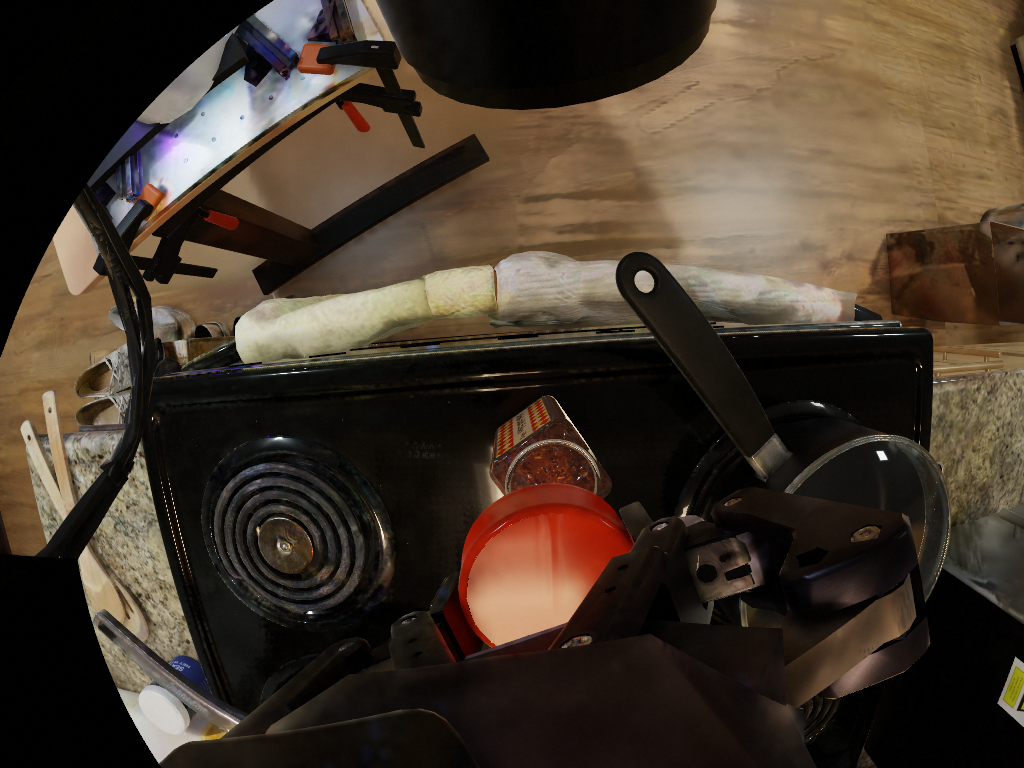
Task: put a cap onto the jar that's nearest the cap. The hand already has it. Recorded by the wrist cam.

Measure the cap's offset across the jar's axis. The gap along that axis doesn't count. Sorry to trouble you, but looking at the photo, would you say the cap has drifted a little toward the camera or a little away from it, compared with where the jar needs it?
toward
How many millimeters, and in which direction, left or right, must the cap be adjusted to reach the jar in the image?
9.2 mm, right
